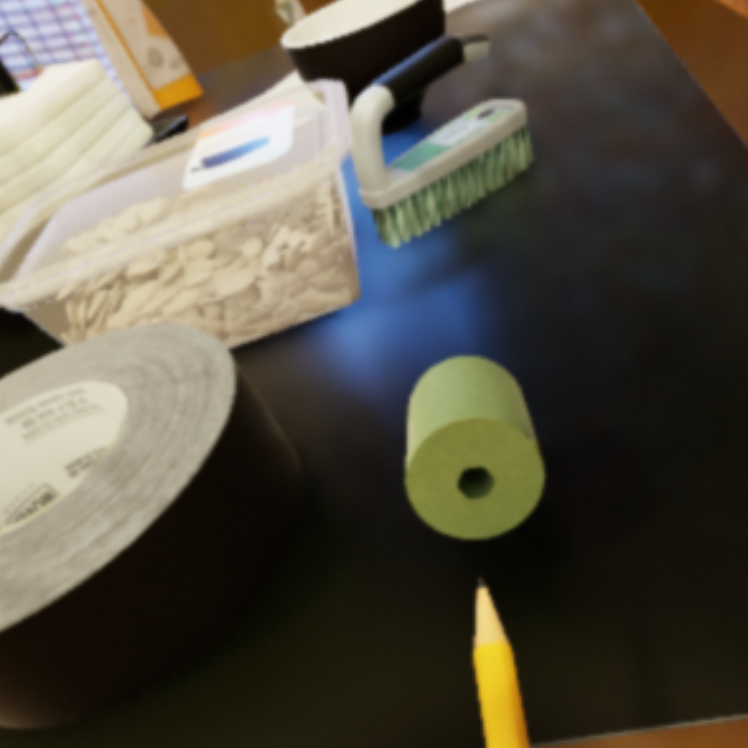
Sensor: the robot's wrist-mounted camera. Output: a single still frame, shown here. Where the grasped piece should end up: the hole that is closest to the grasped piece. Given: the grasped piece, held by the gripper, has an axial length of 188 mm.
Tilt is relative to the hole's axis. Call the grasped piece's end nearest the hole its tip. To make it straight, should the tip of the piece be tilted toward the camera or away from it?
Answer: The tip should be tilted 20° away from the camera.
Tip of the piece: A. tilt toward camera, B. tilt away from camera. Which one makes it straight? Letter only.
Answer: B
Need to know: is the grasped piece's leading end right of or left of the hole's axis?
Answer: left
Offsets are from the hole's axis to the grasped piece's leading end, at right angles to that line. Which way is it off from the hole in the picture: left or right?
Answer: Left
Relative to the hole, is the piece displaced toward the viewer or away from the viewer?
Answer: Away from the viewer
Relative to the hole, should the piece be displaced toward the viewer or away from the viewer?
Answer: Toward the viewer
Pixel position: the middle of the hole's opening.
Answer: [475, 483]
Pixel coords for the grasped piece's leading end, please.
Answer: [480, 577]
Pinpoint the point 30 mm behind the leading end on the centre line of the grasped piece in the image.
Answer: [502, 712]
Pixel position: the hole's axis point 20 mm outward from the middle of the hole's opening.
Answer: [481, 528]
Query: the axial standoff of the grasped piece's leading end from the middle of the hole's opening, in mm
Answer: 32.7 mm
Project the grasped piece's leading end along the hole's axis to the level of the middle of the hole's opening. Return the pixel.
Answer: [471, 497]
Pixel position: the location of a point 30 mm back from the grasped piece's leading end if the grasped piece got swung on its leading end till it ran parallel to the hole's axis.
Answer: [492, 685]
